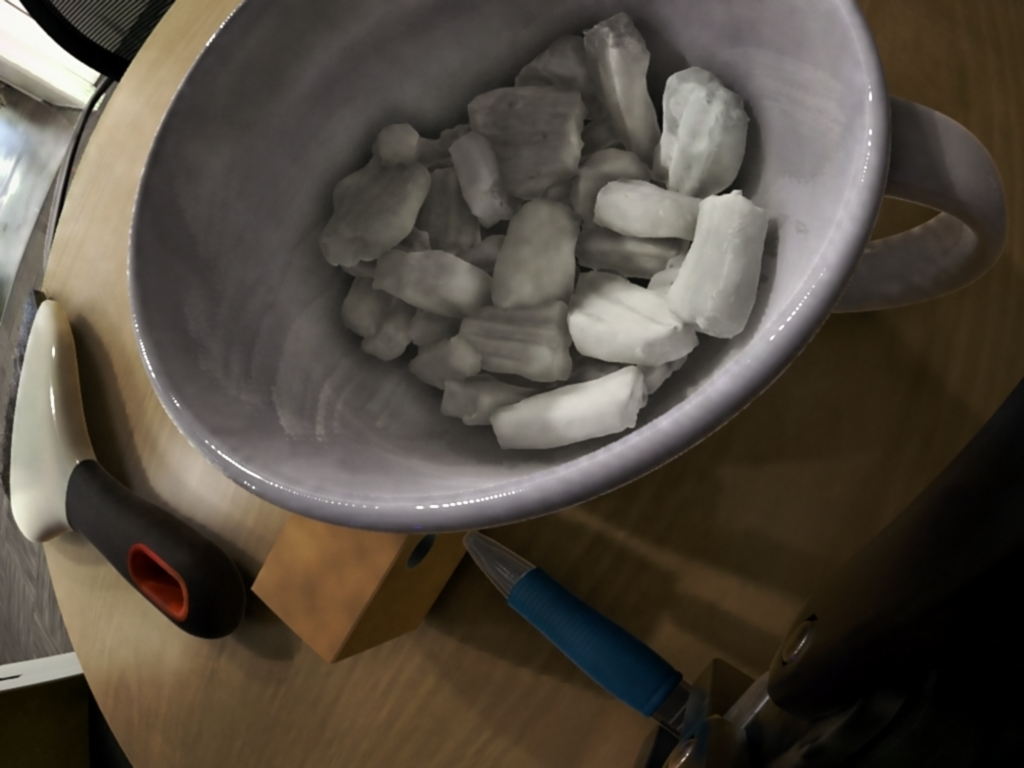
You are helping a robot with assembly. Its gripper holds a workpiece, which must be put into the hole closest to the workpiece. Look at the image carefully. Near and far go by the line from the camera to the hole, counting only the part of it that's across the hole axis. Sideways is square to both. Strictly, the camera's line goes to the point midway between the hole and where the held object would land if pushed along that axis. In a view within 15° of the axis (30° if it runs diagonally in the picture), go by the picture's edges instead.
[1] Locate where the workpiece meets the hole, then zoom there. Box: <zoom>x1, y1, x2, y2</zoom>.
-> <zoom>340, 420, 600, 680</zoom>
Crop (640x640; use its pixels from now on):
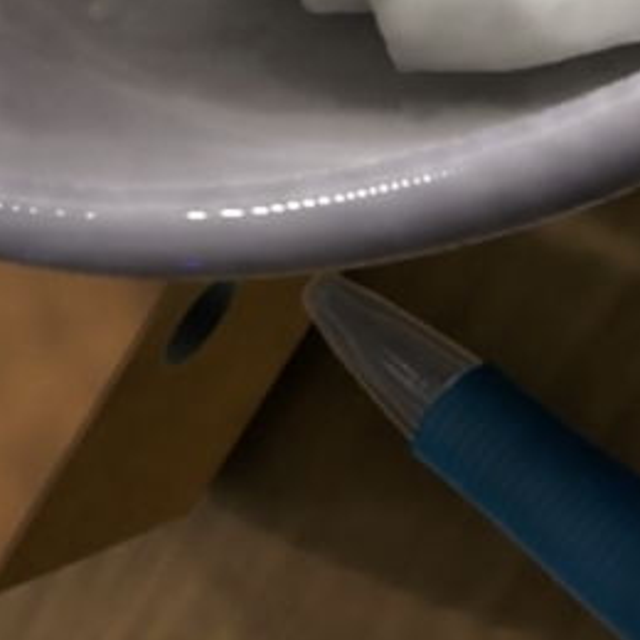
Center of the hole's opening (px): [201, 321]
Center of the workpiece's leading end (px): [317, 287]
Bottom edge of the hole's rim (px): [168, 366]
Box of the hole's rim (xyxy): [164, 275, 236, 366]
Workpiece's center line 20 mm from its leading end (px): [477, 430]
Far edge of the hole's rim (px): [215, 329]
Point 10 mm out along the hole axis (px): [294, 387]
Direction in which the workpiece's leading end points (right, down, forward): [-0.70, -0.45, 0.55]
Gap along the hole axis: 5.5 mm
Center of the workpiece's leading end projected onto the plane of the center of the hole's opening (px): [268, 254]
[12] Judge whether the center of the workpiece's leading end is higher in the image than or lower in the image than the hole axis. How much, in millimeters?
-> 8.4 mm higher
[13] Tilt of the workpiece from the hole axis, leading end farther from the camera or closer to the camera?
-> Farther
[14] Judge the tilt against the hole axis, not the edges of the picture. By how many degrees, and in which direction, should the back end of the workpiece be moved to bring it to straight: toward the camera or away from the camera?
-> 13°, away from the camera
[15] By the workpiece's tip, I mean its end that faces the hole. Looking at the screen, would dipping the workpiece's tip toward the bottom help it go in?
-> Yes
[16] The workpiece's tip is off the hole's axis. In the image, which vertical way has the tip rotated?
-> Up
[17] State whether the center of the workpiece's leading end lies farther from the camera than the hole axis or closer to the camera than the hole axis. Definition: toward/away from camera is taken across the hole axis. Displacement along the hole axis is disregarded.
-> Farther
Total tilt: 15 degrees
